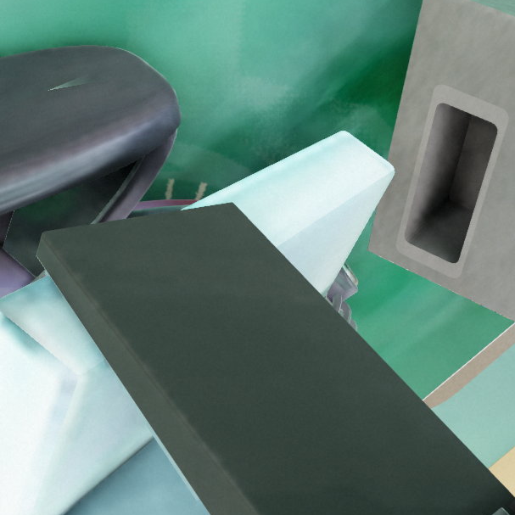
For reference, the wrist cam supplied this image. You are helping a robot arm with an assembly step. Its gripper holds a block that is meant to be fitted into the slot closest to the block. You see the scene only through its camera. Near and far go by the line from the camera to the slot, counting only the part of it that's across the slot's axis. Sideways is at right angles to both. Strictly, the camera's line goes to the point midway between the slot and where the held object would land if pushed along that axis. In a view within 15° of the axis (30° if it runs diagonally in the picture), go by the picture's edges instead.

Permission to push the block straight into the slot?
Not yet. Tilt the block's back end 4 deg away from the camera, pivoting on its leading end. Twist it 14 deg counterclockwise, as seen from its back end. Move the block 11.9 mm down in the image and 4.0 mm toward the camera. Then push it straight in.
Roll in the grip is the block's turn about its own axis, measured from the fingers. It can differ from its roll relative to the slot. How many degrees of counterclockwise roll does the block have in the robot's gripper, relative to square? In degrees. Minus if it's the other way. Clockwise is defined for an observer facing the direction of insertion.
-1
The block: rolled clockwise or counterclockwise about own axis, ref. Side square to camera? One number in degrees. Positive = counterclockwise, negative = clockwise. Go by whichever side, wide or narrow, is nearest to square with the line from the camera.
23
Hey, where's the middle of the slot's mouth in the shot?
(447,187)
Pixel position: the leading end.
(334,217)
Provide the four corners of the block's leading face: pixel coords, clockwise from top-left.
(344,125), (400,167), (324,299), (276,261)
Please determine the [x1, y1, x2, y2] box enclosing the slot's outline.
[402, 100, 499, 265]
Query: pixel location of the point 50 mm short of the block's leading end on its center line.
(194,312)
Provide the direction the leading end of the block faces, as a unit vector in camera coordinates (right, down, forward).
[0.39, -0.37, 0.84]
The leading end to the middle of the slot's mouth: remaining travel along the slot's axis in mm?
40.6 mm
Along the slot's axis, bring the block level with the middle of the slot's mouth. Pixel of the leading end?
(411,160)
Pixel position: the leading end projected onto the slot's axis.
(376,249)
